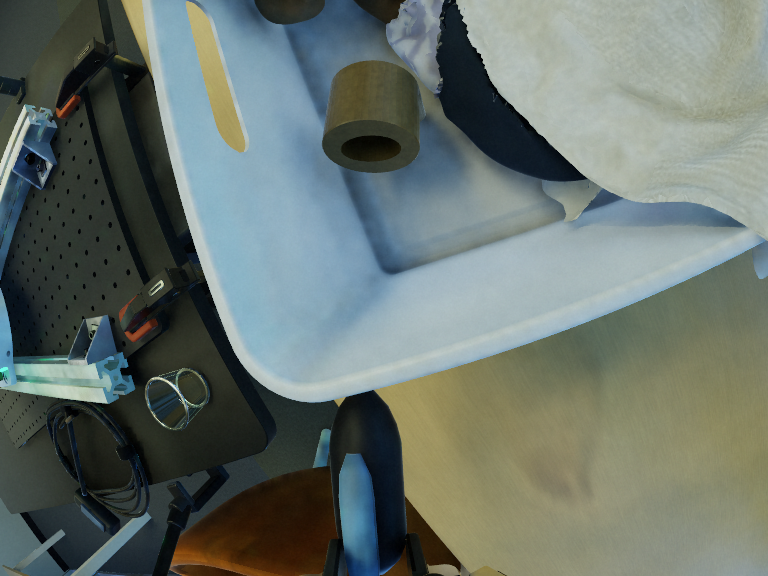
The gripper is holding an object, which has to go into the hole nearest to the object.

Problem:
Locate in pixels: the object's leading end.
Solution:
(361, 388)
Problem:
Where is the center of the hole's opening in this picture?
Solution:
(370, 149)
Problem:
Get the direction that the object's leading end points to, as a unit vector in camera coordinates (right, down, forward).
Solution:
[-0.06, -0.98, 0.21]
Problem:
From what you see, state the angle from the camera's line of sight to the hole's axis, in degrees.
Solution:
56.3°
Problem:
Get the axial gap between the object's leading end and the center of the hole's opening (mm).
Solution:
121.0 mm
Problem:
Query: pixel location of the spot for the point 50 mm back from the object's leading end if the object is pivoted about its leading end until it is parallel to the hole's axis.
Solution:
(358, 493)
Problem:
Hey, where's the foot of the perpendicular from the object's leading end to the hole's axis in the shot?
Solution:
(357, 389)
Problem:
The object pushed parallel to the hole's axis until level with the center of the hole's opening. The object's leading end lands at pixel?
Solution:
(373, 152)
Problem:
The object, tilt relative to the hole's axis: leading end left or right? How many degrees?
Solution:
Left, 5.6°
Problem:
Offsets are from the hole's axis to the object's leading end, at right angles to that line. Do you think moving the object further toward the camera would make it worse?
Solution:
No
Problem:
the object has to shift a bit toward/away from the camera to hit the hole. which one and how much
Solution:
toward, 3.0 mm
